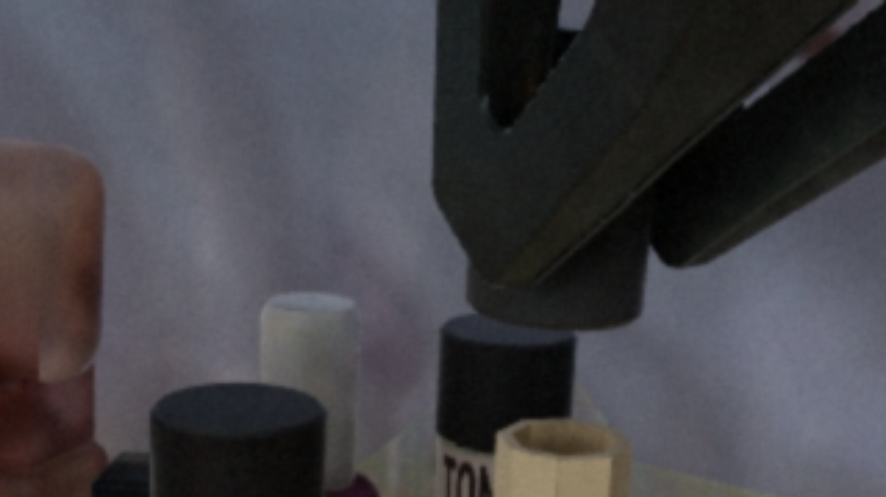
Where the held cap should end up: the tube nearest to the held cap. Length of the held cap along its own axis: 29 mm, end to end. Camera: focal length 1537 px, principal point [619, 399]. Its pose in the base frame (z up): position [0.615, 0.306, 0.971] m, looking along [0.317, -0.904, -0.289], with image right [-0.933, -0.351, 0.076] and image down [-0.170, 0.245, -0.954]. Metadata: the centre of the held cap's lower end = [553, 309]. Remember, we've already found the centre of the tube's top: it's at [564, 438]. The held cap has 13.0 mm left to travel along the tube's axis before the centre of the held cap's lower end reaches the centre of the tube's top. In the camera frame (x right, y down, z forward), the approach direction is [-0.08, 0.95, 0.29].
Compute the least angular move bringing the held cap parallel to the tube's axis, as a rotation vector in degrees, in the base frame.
[0, 1, 0]

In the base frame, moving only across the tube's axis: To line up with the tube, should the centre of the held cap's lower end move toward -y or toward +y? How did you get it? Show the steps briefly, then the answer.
Move to the right ≈ 2.0 mm, along [-0.93, -0.37, 0.00]
Move away from the viewer ≈ -3.0 mm, along [0.37, -0.93, 0.00]
y: 2.0 × -0.37 + -3.0 × -0.93 = 2.0 mm
=> +y

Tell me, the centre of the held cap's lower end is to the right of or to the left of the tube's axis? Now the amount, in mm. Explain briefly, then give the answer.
Bottom at [553, 309], tube at [564, 438]
Gap along the axis ≈ 13.0 mm
Pushed straight on, it lands at [545, 427]
Its miss has a component of 19.3 px to the left
Scale that way ≈ 9.47 px/mm
Offset = 19.3 / 9.47 = 2.0 mm
=> Left, 2.0 mm

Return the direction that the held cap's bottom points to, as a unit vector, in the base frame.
[0.02, 0.01, -1.00]

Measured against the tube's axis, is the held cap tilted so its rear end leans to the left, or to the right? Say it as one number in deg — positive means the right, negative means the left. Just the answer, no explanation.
+1

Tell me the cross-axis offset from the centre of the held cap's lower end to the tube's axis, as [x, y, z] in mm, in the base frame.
[-3.0, 2.1, 0.0]

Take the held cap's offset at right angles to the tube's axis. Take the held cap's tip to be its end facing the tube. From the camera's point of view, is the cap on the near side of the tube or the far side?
The far side.

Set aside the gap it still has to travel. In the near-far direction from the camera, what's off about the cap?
It's too far from the camera.

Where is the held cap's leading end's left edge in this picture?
[464, 302]

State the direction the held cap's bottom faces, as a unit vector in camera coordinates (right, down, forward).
[-0.09, 0.95, 0.29]

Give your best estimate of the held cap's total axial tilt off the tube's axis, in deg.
1 degree
